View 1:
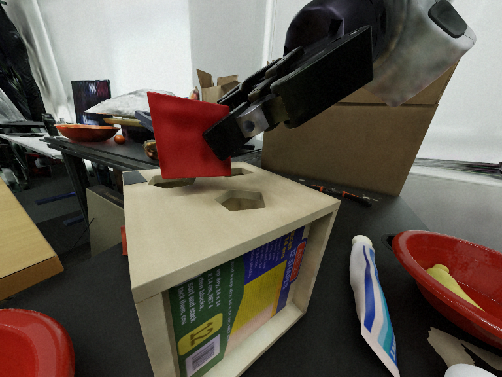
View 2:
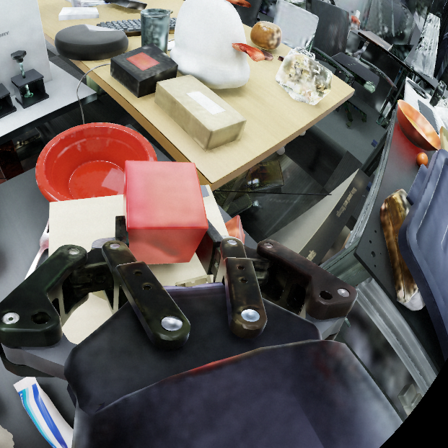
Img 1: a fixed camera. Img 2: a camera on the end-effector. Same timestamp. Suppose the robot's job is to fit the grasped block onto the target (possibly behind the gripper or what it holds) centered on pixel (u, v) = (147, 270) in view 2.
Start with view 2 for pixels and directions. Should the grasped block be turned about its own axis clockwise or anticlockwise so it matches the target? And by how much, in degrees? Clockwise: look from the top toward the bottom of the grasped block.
7 degrees anticlockwise
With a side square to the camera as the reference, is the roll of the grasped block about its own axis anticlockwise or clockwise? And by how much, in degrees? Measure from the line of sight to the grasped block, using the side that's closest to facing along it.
16 degrees anticlockwise
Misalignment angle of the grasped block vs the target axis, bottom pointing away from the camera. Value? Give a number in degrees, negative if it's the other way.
3
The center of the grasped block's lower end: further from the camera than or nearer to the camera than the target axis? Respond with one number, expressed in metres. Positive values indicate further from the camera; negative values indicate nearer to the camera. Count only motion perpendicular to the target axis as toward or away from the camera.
0.0236
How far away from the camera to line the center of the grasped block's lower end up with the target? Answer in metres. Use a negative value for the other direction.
-0.0236
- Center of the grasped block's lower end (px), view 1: (193, 168)
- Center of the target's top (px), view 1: (223, 184)
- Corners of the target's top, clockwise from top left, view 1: (120, 171), (244, 160), (343, 200), (129, 290)
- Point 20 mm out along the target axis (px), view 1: (223, 162)
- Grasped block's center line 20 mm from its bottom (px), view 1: (193, 143)
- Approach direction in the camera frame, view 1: [-0.07, 0.93, 0.37]
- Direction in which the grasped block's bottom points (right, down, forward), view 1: [-0.12, 0.93, 0.36]
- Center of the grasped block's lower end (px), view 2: (155, 233)
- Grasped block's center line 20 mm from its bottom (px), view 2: (158, 220)
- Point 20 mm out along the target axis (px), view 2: (149, 260)
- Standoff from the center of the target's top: 0.0144 m
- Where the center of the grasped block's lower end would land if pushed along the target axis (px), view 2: (153, 242)
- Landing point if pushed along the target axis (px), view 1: (194, 185)
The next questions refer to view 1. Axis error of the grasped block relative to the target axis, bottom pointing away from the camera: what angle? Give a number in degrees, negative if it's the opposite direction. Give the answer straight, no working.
0
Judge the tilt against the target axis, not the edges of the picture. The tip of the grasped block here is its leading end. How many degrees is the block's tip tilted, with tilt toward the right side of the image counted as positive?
-3°
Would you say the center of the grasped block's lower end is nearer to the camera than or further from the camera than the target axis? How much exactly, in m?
0.0007 m nearer
